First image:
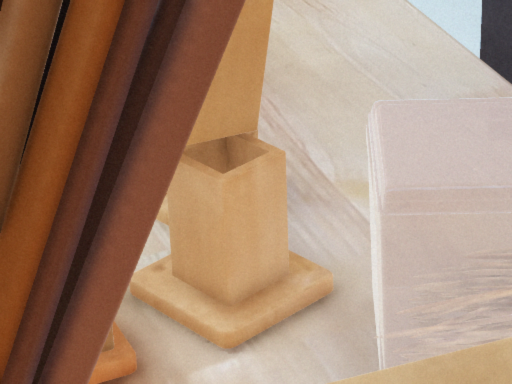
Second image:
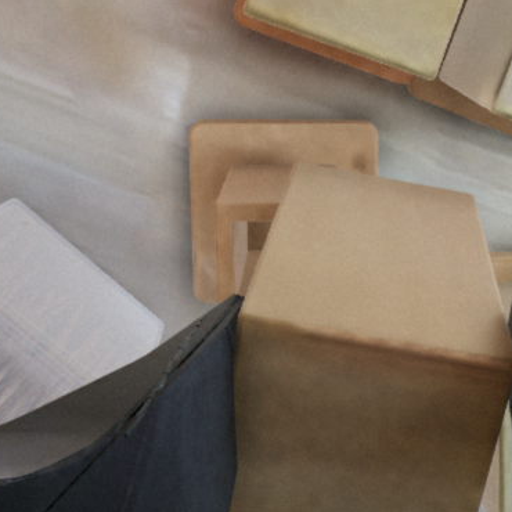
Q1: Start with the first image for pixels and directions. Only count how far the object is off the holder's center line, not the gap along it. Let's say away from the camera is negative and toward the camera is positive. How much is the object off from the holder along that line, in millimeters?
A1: -14.2 mm
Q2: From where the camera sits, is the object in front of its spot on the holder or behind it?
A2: behind
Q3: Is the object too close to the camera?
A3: No.
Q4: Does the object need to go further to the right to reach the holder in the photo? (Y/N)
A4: Y
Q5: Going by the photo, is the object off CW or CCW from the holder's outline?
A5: It's off 9° CW.
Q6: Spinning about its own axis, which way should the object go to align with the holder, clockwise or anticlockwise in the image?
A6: It should go anticlockwise.
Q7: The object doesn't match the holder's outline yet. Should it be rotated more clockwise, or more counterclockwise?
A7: It should be rotated more counterclockwise.
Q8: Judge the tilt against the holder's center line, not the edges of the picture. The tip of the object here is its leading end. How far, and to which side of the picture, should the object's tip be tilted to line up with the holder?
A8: 8° to the right
